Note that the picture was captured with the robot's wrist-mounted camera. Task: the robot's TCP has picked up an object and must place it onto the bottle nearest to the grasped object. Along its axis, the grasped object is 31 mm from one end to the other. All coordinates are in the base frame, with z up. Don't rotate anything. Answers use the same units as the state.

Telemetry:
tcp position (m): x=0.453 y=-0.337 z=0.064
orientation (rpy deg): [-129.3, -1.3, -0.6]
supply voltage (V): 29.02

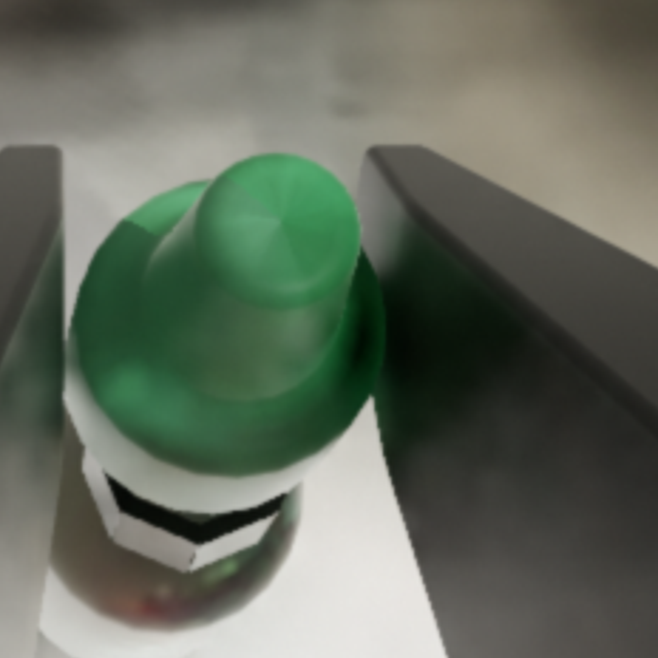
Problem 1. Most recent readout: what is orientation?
[-129.3, -1.3, -0.6]
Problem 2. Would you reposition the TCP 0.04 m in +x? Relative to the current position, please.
x=0.040 y=0.000 z=0.000
